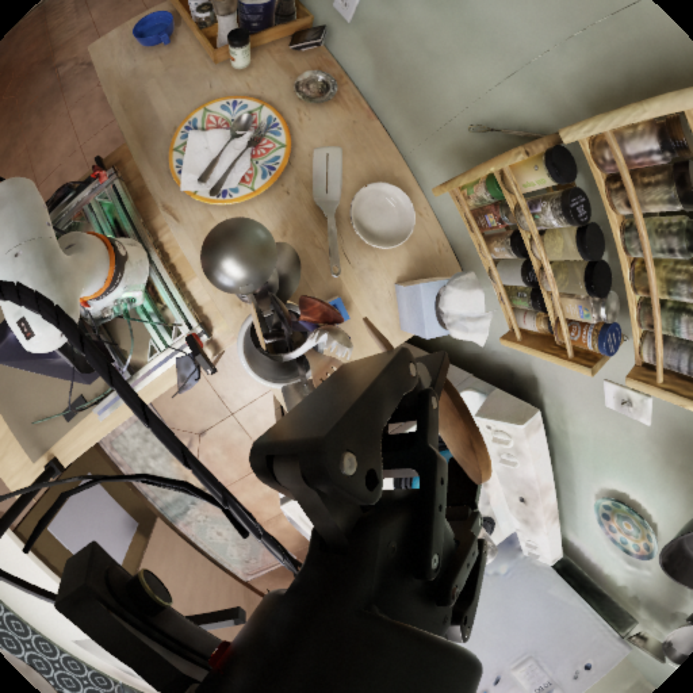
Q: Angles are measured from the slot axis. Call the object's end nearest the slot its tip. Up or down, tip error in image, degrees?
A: Up 2°
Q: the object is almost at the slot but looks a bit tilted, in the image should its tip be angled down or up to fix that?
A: its tip should be angled down.
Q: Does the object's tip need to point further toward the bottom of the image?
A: Yes
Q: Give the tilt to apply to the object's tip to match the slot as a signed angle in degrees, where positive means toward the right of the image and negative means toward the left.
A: -7°
